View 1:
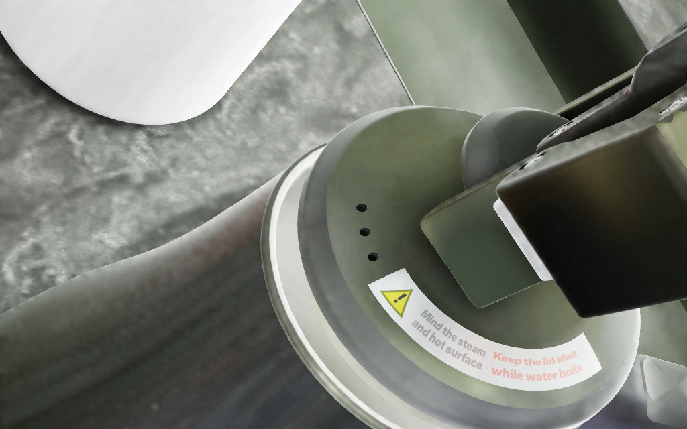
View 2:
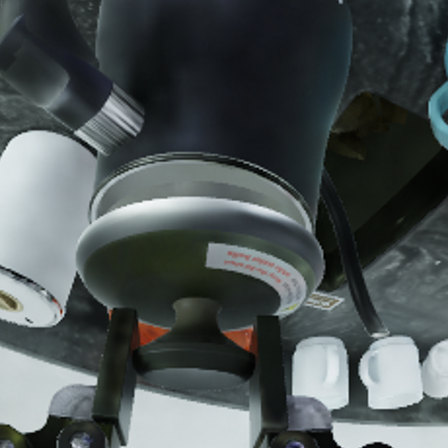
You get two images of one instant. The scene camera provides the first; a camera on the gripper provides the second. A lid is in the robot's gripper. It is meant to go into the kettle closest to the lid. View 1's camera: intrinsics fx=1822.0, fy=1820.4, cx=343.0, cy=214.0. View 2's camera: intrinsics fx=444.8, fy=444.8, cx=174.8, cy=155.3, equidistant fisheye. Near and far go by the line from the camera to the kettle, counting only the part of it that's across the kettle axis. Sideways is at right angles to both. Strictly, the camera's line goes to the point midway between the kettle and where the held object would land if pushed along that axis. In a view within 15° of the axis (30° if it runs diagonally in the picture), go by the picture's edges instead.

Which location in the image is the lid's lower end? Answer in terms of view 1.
(447, 293)
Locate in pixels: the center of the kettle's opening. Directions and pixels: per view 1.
(427, 289)
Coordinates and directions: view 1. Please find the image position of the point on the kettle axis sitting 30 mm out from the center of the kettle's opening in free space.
(505, 218)
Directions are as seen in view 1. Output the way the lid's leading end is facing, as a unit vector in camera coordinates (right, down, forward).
[-0.42, 0.54, 0.73]
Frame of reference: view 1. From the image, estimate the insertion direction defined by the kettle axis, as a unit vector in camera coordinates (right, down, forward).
[-0.51, 0.52, 0.69]
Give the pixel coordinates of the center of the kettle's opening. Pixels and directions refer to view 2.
(199, 239)
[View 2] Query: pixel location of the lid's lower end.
(200, 243)
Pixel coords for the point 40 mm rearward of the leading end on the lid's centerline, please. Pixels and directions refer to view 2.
(194, 356)
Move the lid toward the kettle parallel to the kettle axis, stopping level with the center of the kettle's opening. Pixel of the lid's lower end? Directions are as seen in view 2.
(201, 233)
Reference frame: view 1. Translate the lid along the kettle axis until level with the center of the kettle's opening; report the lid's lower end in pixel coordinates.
(436, 303)
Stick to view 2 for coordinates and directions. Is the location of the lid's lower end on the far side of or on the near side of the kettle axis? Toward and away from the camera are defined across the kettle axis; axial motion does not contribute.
near side
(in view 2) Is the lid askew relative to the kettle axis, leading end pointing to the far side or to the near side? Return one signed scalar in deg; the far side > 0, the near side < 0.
-4
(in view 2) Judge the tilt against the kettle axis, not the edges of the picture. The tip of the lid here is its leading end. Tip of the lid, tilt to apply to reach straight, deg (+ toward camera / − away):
-4°
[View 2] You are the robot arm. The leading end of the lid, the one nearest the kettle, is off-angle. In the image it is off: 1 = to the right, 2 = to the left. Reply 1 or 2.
2
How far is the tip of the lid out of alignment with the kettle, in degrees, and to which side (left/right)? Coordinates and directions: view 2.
4 degrees, left
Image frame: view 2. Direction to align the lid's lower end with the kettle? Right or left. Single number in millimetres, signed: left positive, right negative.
0.5
